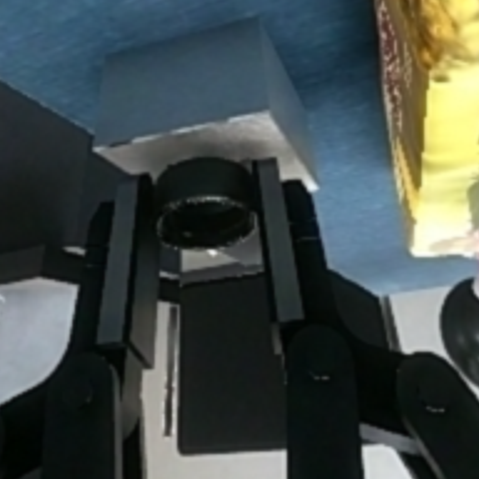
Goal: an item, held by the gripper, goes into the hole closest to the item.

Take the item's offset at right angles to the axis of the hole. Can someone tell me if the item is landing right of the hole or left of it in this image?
It's landing left of it.
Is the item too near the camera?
Yes
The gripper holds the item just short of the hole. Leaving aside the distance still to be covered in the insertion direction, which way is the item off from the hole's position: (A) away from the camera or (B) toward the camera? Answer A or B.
B
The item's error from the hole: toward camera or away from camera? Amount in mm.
Toward camera, 9 mm.
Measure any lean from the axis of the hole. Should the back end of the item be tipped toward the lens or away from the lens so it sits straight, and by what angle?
Away from the lens, 12°
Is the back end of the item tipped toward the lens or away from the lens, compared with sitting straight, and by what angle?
Toward the lens, 12°
